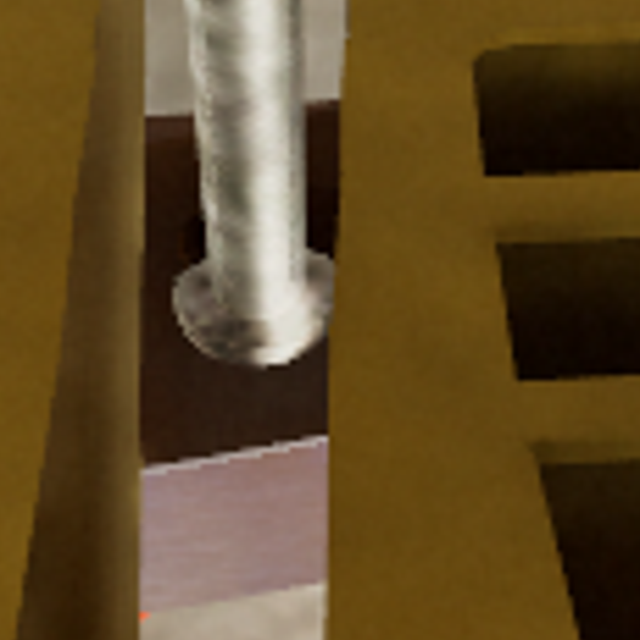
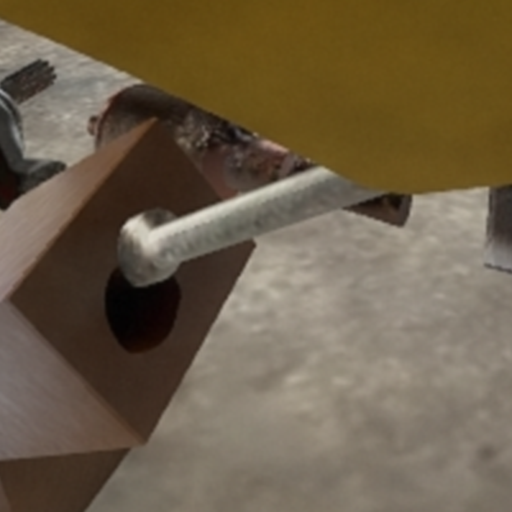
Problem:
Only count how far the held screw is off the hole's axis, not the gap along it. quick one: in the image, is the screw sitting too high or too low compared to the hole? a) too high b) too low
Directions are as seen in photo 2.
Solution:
a
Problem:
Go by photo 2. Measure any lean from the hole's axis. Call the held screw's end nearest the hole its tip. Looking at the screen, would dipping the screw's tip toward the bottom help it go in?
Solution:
Yes
